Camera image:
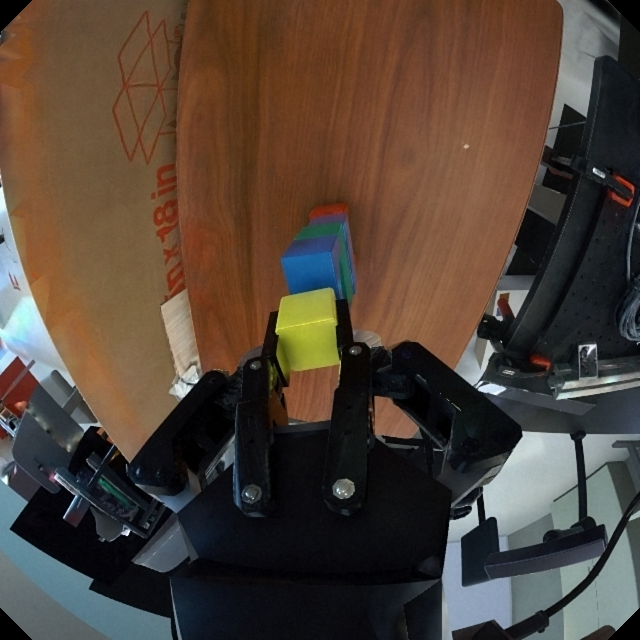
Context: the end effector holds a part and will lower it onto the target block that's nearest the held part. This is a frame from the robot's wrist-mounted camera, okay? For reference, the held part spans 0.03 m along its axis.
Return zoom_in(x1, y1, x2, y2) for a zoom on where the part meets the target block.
zoom_in(230, 220, 390, 380)
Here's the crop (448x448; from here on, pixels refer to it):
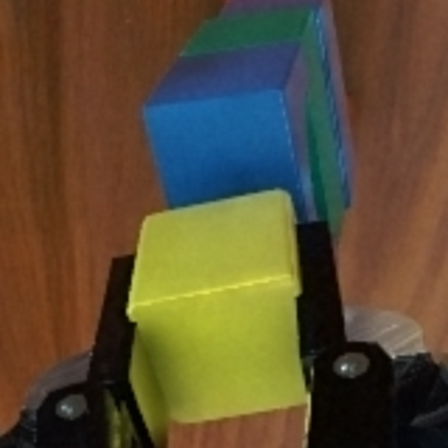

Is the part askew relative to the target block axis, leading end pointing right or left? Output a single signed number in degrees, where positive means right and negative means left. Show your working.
Leading end at (232, 259)
20 mm back along its center line: (231, 322)
If it were straight, that would be at (211, 321)
The difference has a component of 18.8 px right
At about 5.58 px/mm, that's 18.8 / 5.58 = 3.4 mm
Its back end leans asin(3.4 / 20) = 10° that way, so its leading end points left
Answer: -10

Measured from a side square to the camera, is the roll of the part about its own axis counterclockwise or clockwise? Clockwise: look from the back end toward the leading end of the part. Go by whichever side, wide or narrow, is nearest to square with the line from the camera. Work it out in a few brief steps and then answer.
Across its leading end, its midline runs from (162, 273) to (304, 245)
Square to the camera, that would run from (159, 258) to (305, 260)
So it's rolled about 15° counterclockwise
Answer: Counterclockwise

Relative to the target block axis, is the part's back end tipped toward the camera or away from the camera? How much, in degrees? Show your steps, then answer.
Leading end at (232, 259)
20 mm back along its center line: (231, 322)
If it were straight, that would be at (211, 321)
The difference has a component of 4.1 px toward the camera
At about 4.27 px/mm, that's 4.1 / 4.27 = 1.0 mm
Its back end leans asin(1.0 / 20) = 3° that way, so its leading end points away from the camera
Answer: 3° toward

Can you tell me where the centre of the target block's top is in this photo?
(240, 231)

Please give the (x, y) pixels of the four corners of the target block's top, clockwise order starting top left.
(137, 108), (283, 89), (331, 339), (207, 346)

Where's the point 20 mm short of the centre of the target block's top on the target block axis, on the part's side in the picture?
(222, 287)

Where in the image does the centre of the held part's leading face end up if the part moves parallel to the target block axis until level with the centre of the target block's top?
(240, 234)
